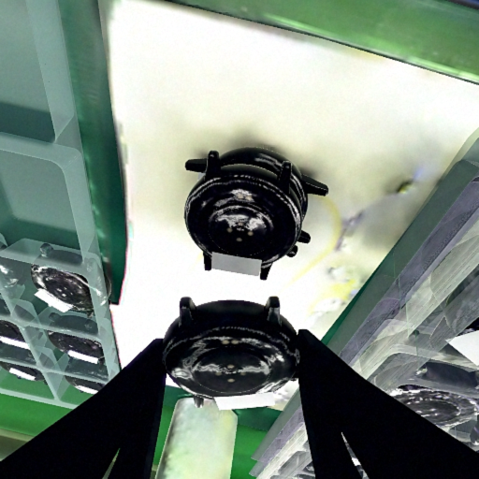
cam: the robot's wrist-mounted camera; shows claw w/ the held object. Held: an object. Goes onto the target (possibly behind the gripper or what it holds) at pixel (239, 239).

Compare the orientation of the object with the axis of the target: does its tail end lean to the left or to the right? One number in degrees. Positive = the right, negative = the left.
7.8

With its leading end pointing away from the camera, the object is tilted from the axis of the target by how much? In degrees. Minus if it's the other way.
5.5

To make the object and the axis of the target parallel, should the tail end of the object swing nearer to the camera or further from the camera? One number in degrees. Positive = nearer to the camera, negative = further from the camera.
-5.5

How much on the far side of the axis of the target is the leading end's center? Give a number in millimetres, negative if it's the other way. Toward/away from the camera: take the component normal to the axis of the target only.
19.3

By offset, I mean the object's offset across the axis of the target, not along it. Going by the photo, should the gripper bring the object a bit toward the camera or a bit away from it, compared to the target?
A bit toward the camera, 19.3 mm.

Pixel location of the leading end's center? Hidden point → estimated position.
(231, 341)

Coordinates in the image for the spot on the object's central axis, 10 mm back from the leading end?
(231, 367)

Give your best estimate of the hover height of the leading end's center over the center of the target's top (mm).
30.8

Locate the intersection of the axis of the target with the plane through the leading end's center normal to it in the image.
(225, 304)

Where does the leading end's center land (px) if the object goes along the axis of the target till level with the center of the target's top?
(243, 275)

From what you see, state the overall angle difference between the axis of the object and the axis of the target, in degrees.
9.5
